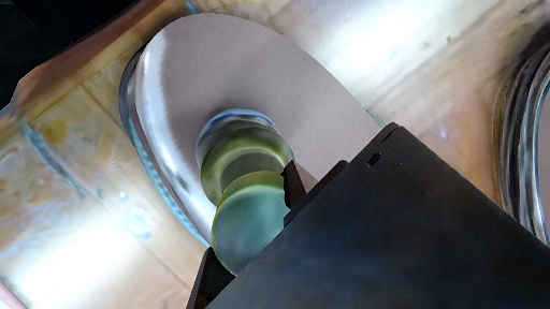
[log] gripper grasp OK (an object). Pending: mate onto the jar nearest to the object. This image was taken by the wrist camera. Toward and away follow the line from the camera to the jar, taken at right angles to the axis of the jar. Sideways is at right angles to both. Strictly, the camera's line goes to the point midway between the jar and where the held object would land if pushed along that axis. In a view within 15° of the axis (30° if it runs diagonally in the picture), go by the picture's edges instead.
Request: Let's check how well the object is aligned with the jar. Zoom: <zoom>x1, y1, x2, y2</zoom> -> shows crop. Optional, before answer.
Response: <zoom>180, 129, 360, 309</zoom>
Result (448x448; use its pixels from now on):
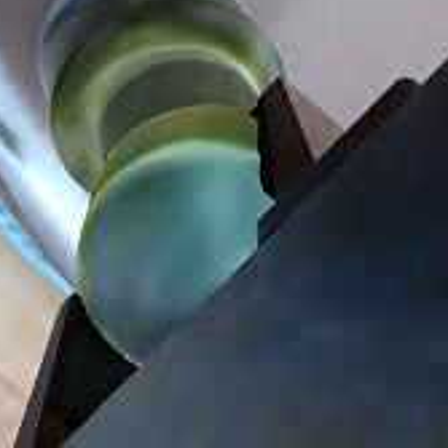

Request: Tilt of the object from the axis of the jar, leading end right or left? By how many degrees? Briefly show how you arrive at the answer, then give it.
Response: Leading end at (217, 221)
20 mm back along its center line: (212, 270)
If it were straight, that would be at (241, 275)
The difference has a component of 24.2 px left
At about 5.81 px/mm, that's 24.2 / 5.81 = 4.2 mm
Its tail end leans asin(4.2 / 20) = 12° that way, so its leading end points right
Final answer: right, 12 degrees

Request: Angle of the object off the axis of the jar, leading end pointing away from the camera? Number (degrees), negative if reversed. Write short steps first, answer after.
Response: Leading end at (217, 221)
20 mm back along its center line: (212, 270)
If it were straight, that would be at (241, 275)
The difference has a component of 13.8 px toward the camera
At about 4.91 px/mm, that's 13.8 / 4.91 = 2.8 mm
Its tail end leans asin(2.8 / 20) = 8° that way, so its leading end points away from the camera
Final answer: +8

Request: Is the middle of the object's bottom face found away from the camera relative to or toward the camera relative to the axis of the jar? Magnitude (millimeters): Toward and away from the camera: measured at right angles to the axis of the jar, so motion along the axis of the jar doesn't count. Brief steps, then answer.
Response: Leading end at (217, 221), jar at (195, 164)
Gap along the axis ≈ 22.0 mm
Pushed straight on, it lands at (195, 172)
Its miss has a component of 7.3 px away from the camera
Scale that way ≈ 4.25 px/mm
Offset = 7.3 / 4.25 = 1.7 mm
Final answer: away, 1.7 mm
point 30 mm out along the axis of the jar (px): (226, 233)
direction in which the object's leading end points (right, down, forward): [0.02, -0.28, 0.96]
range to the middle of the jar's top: 22.4 cm
